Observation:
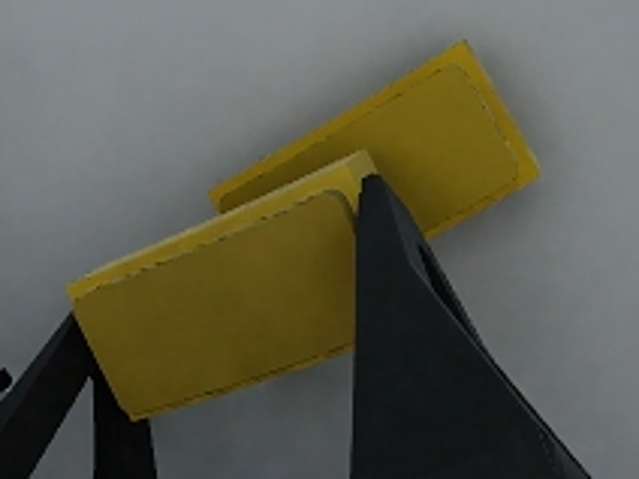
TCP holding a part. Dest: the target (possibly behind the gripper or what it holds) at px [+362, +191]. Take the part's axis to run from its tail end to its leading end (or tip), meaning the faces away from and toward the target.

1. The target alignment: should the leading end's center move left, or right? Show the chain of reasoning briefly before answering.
Leading end at (261, 279), target at (362, 191)
Gap along the axis ≈ 2.4 mm
Pushed straight on, it lands at (264, 275)
Its miss has a component of 96.7 px left
Scale that way ≈ 4.77 px/mm
Offset = 96.7 / 4.77 = 20.3 mm
=> Right
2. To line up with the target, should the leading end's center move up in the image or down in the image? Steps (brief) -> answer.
Leading end at (261, 279), target at (362, 191)
Gap along the axis ≈ 2.4 mm
Pushed straight on, it lands at (264, 275)
Its miss has a component of 90.5 px down in the image
Scale that way ≈ 4.7 px/mm
Offset = 90.5 / 4.7 = 19.3 mm
=> Up
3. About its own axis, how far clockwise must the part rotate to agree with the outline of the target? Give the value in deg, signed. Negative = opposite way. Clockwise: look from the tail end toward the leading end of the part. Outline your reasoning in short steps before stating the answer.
Across its leading end, its midline runs from (228, 211) to (293, 344)
Matched to the target, that would run from (223, 213) to (298, 342)
So it's rolled about 4° clockwise
=> -4
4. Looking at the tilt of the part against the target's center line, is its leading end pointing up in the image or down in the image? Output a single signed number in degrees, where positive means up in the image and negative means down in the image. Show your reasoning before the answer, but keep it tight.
Leading end at (261, 279)
20 mm back along its center line: (228, 310)
If it were straight, that would be at (227, 309)
The difference has a component of 0.8 px down in the image
At about 5.0 px/mm, that's 0.8 / 5.0 = 0.2 mm
Its tail end leans asin(0.2 / 20) = 1° that way, so its leading end points up in the image
=> 1
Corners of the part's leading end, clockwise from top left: (108, 263), (365, 147), (434, 289), (169, 386)
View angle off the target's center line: 15°
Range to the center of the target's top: 16.0 cm
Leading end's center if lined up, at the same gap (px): (360, 194)
